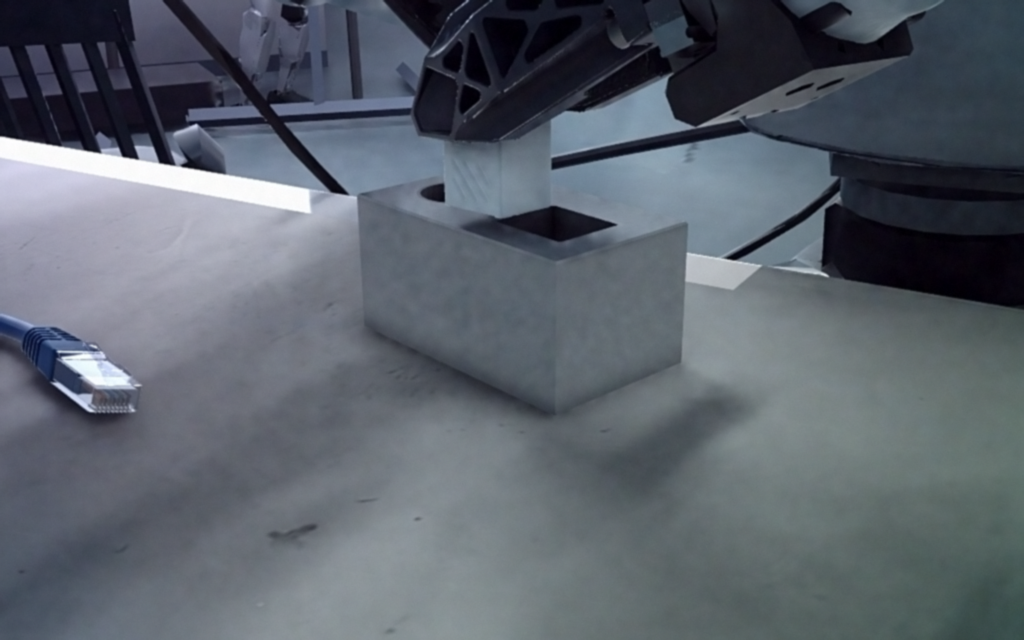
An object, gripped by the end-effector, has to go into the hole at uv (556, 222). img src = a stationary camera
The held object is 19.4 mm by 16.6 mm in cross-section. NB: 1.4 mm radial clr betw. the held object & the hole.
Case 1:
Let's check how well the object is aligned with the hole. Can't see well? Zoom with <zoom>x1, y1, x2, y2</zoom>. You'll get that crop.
<zoom>300, 20, 650, 370</zoom>
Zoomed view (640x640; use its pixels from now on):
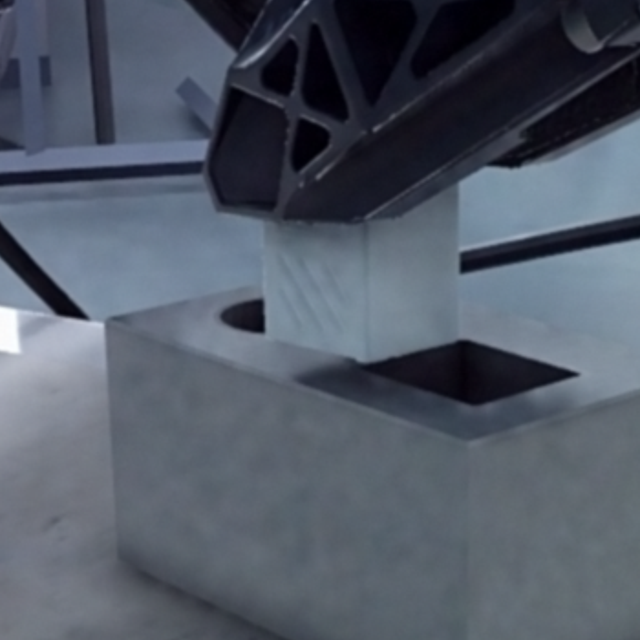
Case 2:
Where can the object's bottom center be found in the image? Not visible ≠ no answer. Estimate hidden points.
(362, 341)
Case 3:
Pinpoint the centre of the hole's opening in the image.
(469, 371)
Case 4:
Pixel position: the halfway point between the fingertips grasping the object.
(280, 175)
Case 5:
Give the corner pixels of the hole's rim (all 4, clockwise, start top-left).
(355, 367), (463, 338), (584, 374), (475, 406)
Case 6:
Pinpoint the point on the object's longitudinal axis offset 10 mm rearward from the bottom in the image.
(360, 263)
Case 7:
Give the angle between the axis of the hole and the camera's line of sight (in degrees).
72.8
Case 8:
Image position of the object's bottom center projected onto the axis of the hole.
(469, 339)
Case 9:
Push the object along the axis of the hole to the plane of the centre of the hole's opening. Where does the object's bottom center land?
(362, 373)
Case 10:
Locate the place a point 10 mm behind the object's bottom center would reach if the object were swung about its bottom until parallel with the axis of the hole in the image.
(361, 264)
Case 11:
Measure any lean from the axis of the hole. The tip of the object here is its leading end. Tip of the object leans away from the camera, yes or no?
No
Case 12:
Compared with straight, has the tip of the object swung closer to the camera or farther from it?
closer
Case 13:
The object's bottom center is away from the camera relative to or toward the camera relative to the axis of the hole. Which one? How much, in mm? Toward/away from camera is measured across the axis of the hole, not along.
0.7 mm toward
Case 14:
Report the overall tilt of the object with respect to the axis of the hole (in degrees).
3.6
